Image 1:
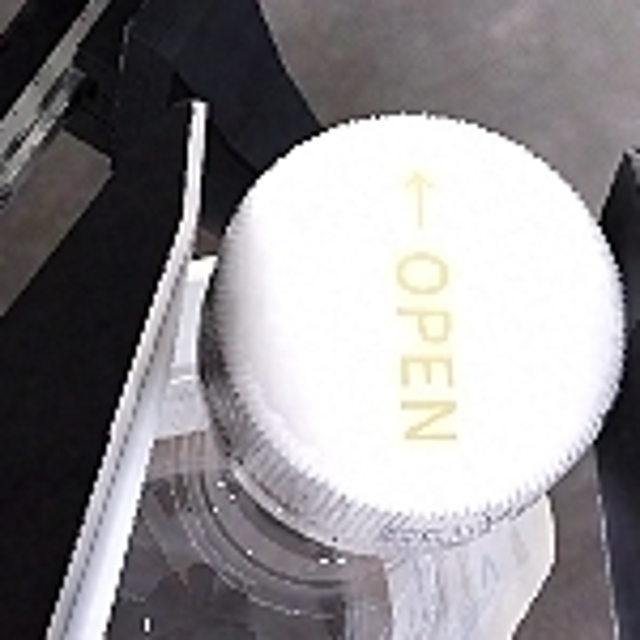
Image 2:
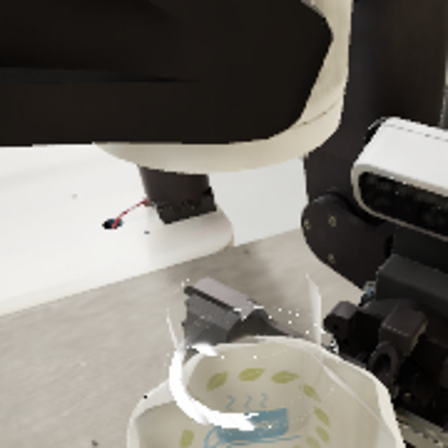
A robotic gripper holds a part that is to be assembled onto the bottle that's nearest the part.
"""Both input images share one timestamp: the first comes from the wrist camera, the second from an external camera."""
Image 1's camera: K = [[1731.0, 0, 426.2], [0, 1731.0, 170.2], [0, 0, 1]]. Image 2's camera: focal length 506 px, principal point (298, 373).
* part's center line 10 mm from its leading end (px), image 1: (414, 325)
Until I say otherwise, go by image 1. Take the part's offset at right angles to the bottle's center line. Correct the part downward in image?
No
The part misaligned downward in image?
Yes
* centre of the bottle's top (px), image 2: (244, 303)
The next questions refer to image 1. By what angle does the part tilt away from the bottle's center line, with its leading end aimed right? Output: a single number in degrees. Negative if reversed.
-1
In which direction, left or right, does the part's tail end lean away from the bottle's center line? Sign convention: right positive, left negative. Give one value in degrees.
1
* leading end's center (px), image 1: (389, 364)
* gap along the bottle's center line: 29 mm
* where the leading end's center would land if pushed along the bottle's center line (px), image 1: (337, 437)
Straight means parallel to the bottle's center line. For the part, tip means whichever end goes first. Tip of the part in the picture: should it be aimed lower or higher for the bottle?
higher
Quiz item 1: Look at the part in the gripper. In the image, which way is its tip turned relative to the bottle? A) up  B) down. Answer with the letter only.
B
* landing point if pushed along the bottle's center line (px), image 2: (241, 300)
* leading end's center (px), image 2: (213, 108)
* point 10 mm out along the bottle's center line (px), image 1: (360, 408)
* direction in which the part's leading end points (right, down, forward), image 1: [-0.20, 0.39, 0.90]
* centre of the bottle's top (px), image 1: (344, 430)
